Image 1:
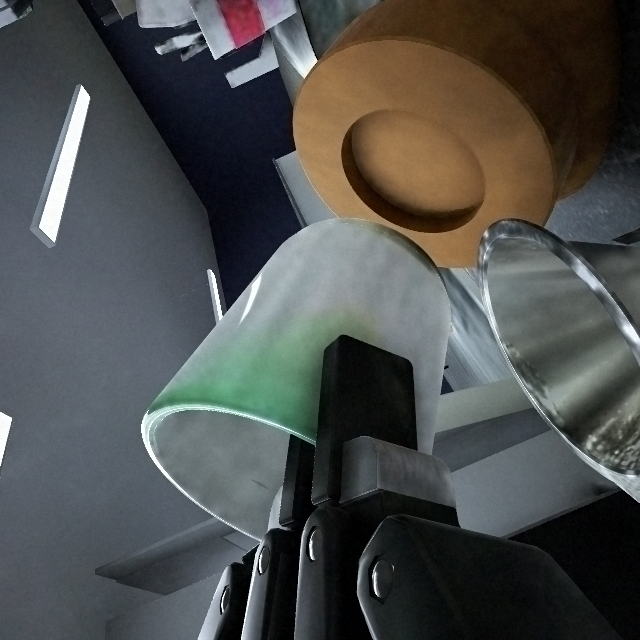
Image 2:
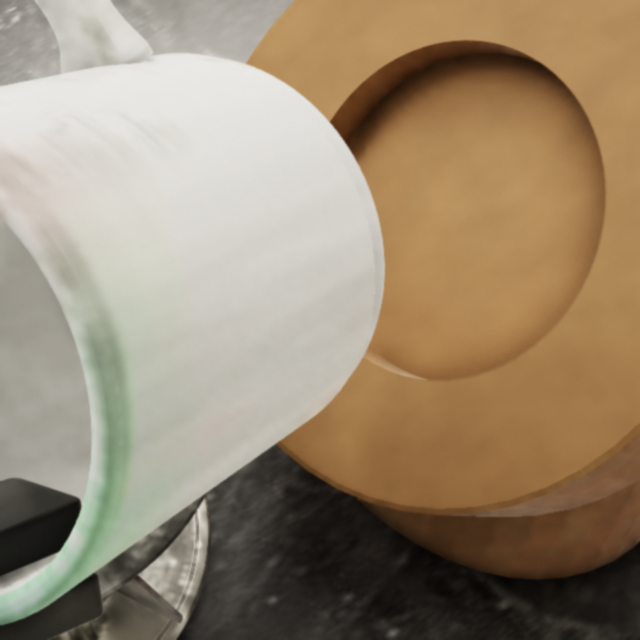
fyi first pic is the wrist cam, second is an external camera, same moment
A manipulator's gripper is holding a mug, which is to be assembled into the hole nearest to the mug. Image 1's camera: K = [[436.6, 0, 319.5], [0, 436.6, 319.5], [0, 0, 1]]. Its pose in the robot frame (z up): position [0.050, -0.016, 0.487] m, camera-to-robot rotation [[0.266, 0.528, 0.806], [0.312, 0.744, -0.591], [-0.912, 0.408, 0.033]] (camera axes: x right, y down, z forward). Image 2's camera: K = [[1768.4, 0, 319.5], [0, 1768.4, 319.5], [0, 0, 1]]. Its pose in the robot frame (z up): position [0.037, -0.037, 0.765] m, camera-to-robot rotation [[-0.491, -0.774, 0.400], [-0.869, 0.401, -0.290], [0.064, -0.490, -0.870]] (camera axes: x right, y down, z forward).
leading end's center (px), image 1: [358, 295]
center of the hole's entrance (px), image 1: [408, 178]
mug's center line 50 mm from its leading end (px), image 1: [317, 385]
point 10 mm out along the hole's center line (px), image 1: [400, 191]
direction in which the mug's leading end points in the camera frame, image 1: [0.34, -0.64, 0.69]
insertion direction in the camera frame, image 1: [0.49, -0.79, 0.36]
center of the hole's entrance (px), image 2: [444, 209]
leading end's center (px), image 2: [222, 243]
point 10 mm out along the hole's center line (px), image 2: [424, 201]
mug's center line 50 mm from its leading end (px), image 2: [63, 314]
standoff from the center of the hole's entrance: 82.5 mm
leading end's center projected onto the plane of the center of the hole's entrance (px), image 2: [422, 295]
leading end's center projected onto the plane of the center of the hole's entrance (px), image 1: [437, 162]

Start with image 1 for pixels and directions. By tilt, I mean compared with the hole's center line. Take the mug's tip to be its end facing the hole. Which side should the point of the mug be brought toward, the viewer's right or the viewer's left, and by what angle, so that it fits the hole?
The viewer's right, 3.4°

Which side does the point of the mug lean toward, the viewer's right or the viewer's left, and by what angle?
The viewer's left, 3.4°

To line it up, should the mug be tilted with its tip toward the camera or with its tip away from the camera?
Tilt it 22.3° with its tip toward the camera.

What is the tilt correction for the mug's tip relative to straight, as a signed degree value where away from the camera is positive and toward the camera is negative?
-22.3°

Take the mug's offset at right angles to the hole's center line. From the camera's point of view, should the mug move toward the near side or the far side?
Toward the far side.

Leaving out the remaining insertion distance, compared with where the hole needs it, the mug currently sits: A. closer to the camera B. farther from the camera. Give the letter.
A

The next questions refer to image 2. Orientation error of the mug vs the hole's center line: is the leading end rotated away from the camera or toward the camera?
away

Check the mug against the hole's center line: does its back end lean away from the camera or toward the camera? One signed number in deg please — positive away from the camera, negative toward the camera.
-7.1
